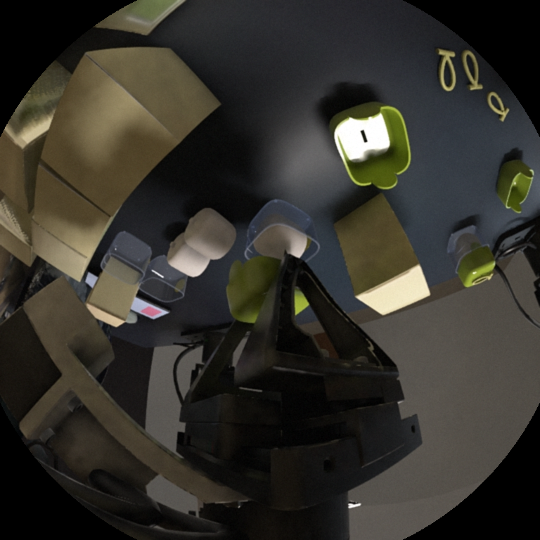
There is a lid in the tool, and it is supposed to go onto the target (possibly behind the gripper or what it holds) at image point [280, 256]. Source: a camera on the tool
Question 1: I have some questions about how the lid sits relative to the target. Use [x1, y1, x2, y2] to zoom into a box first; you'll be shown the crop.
[220, 200, 330, 310]
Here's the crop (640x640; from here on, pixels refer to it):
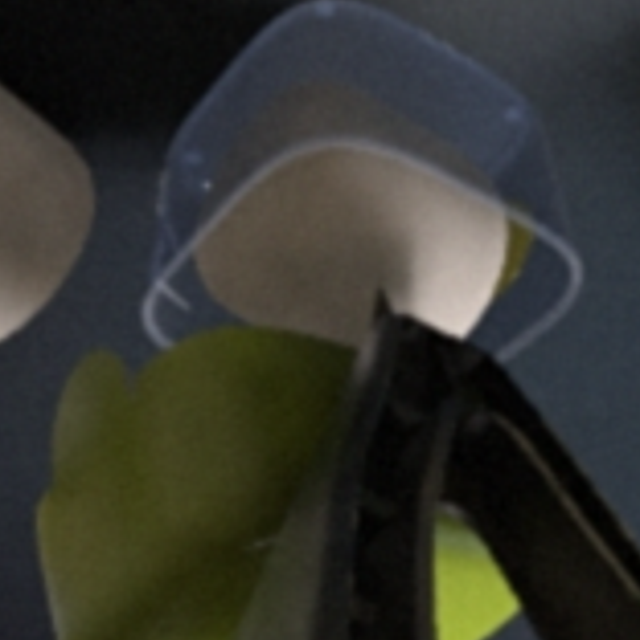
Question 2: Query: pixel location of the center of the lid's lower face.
[257, 410]
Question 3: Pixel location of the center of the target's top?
[353, 328]
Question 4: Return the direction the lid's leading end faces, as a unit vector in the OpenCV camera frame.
[-0.20, -0.77, 0.60]
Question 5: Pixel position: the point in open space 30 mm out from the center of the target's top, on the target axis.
[362, 543]
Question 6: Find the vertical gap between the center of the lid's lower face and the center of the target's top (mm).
14.4
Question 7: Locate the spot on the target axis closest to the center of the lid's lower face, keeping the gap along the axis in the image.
[357, 425]
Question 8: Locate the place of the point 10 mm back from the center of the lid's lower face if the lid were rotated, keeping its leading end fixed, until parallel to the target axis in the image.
[256, 485]
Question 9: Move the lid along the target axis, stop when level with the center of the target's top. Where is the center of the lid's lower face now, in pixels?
[259, 312]
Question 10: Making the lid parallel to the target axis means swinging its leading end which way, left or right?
right
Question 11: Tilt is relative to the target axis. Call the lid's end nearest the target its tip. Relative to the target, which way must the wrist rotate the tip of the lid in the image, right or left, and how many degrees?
Right, 12 degrees
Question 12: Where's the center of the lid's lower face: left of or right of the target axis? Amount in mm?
11.4 mm left
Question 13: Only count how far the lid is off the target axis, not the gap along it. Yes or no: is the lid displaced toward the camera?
Yes
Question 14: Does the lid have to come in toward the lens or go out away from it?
out
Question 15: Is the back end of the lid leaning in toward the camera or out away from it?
toward
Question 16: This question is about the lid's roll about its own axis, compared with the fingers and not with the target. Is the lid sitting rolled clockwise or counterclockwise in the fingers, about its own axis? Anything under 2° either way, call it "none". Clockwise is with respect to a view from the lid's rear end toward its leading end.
none
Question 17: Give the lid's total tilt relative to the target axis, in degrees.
12
